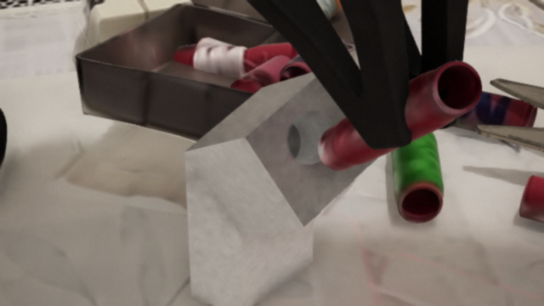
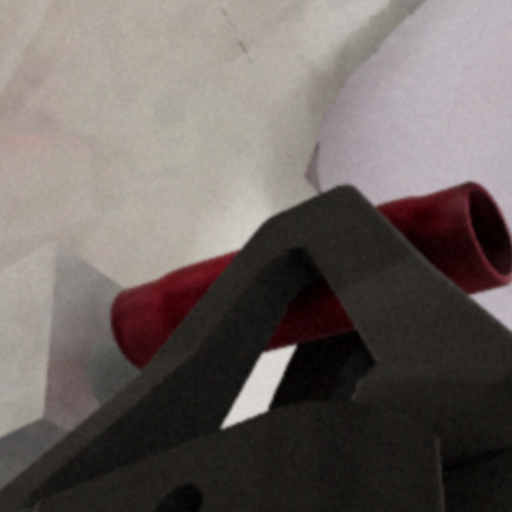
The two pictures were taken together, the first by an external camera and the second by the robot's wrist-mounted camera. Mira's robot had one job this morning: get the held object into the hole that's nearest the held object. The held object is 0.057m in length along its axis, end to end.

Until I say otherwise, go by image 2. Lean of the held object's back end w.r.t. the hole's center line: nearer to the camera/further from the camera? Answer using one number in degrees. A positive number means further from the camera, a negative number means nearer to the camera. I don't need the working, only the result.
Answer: -6
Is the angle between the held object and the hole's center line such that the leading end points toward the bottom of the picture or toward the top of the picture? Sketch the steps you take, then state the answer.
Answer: Leading end at [142, 331]
50 mm back along its center line: [439, 247]
If it were straight, that would be at [431, 191]
The difference has a component of 53.8 px toward the bottom of the picture
At about 7.77 px/mm, that's 53.8 / 7.77 = 6.9 mm
Its back end leans asin(6.9 / 50) = 8° that way, so its leading end points toward the top of the picture
Answer: up
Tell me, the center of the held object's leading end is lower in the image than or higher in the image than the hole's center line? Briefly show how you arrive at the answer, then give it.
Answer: Leading end at [142, 331], hole at [125, 386]
Gap along the axis ≈ 5.4 mm
Pushed straight in, it lands at [115, 344]
Its miss has a component of 42.3 px toward the top of the picture
Scale that way ≈ 6.6 px/mm
Offset = 42.3 / 6.6 = 6.4 mm
Answer: higher
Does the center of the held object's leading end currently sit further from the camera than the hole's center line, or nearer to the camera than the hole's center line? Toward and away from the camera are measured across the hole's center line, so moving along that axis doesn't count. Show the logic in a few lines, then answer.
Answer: Image 2: leading end at [142, 331], hole at [125, 386]
Image 1: leading end at [339, 147], hole at [311, 137]
Let g be the gap along the axis, d the offset away from image 2's camera, and s the offset downward in image 2
s ≈ -6.4 mm
In image 2 it looks 5.5 mm out along the axis: 0.82 g + 0.57 d + 0.01 s = 5.5
In image 1 it looks 4.6 mm across the axis (down is positive): 0.91 d - 0.42 s = 4.6
Solving: g = 5.3 mm, d = 2.1 mm
Answer: further
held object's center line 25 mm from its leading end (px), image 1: [386, 123]
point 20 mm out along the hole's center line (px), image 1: [354, 127]
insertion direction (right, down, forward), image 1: [-0.54, 0.11, 0.84]
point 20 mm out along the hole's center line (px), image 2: [231, 338]
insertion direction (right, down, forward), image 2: [-0.80, 0.42, 0.43]
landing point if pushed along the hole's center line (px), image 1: [328, 150]
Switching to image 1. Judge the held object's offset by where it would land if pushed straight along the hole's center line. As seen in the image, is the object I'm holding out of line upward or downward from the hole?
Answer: downward
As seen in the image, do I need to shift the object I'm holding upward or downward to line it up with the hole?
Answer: upward
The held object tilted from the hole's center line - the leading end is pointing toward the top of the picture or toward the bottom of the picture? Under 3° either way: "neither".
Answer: down
